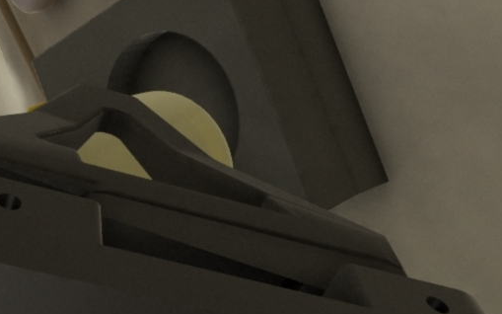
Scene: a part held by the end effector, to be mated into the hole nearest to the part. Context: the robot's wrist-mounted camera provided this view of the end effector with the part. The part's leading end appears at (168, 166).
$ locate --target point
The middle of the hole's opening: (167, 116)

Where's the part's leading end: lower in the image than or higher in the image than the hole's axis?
Lower
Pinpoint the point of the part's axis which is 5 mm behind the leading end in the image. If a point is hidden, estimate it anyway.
(157, 170)
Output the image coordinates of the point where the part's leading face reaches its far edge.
(114, 183)
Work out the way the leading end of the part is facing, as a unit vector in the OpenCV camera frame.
[0.67, -0.23, 0.70]
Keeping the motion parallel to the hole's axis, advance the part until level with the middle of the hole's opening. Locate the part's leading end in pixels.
(183, 161)
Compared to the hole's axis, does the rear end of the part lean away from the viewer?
No
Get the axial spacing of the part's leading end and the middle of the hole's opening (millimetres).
6
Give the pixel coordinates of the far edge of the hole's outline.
(111, 137)
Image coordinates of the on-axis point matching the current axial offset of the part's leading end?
(152, 120)
